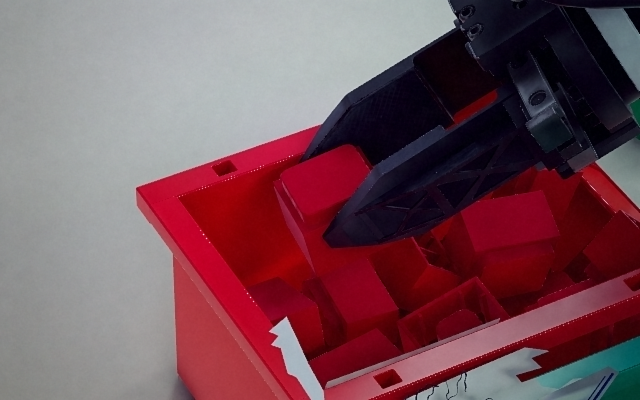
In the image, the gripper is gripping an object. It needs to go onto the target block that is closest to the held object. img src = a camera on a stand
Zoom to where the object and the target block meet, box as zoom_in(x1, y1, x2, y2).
zoom_in(200, 140, 460, 400)
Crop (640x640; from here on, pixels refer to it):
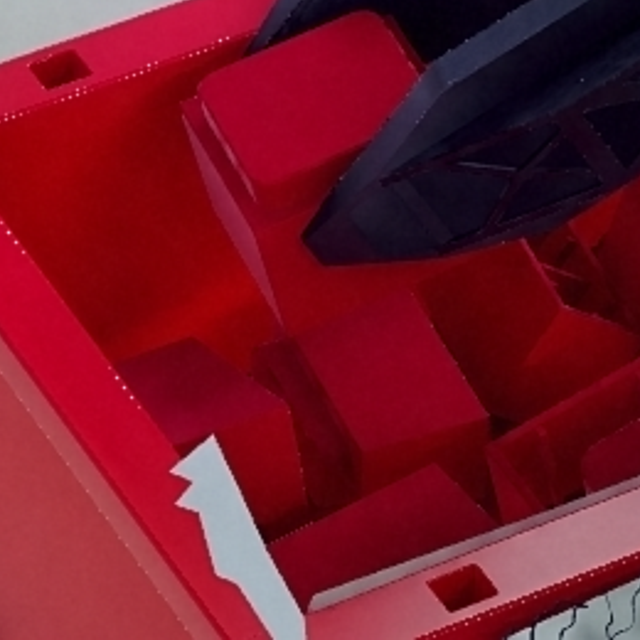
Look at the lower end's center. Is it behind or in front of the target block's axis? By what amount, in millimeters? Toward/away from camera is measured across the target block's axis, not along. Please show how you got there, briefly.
Lower end at (356, 226), target block at (380, 360)
Gap along the axis ≈ 24.9 mm
Pushed straight on, it lands at (353, 362)
Its miss has a component of 2.8 px toward the viewer
Scale that way ≈ 5.13 px/mm
Offset = 2.8 / 5.13 = 0.5 mm
Answer: In front, 0.5 mm
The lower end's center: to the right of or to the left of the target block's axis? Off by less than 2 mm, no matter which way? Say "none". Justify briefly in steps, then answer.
Lower end at (356, 226), target block at (380, 360)
Gap along the axis ≈ 24.9 mm
Pushed straight on, it lands at (353, 362)
Its miss has a component of 27.0 px to the left
Scale that way ≈ 7.41 px/mm
Offset = 27.0 / 7.41 = 3.6 mm
Answer: Left
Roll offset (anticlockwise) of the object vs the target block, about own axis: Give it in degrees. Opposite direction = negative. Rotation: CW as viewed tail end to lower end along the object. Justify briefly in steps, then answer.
Across its lower end, its midline runs from (249, 272) to (462, 180)
Matched to the target block, that would run from (251, 275) to (460, 178)
So it's rolled about 2° clockwise
Answer: -2
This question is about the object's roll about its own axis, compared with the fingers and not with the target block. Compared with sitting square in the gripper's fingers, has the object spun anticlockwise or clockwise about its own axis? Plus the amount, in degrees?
Anticlockwise, 7°
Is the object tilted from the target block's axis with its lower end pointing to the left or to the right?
Right
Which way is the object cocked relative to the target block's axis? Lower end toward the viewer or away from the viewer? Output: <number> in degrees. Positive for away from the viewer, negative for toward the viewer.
-1
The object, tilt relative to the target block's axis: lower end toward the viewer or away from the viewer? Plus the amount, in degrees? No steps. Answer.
Toward, 1°
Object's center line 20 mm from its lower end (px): (320, 114)
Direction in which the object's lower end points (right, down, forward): [0.24, 0.74, 0.63]
